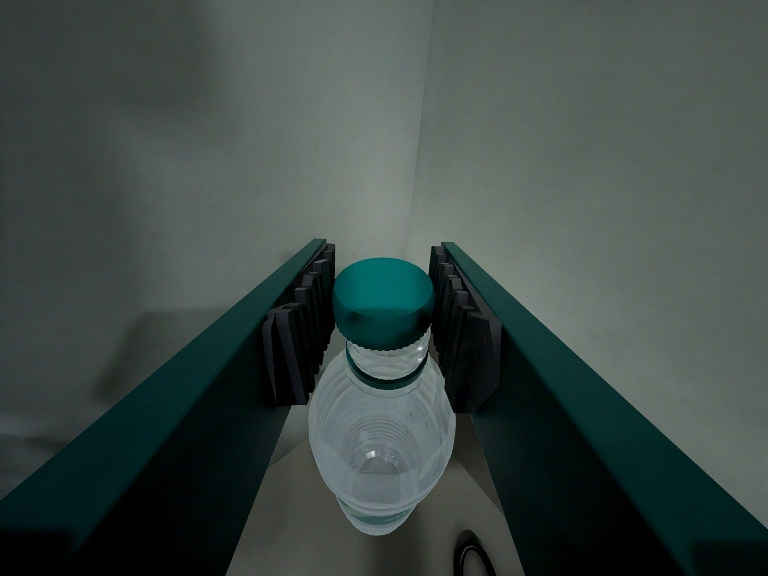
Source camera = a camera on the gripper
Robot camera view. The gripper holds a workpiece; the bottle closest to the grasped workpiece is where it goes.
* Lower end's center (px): [382, 311]
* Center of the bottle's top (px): [388, 323]
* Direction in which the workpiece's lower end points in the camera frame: [-0.02, 0.78, 0.62]
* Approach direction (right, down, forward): [-0.03, 0.75, 0.66]
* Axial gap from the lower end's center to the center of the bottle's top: 2.9 mm
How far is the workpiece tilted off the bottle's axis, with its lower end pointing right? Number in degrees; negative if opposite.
1
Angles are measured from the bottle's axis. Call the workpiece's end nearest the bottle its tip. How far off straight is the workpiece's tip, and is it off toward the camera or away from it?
3°, toward the camera
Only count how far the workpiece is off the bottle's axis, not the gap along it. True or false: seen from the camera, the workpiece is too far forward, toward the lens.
False
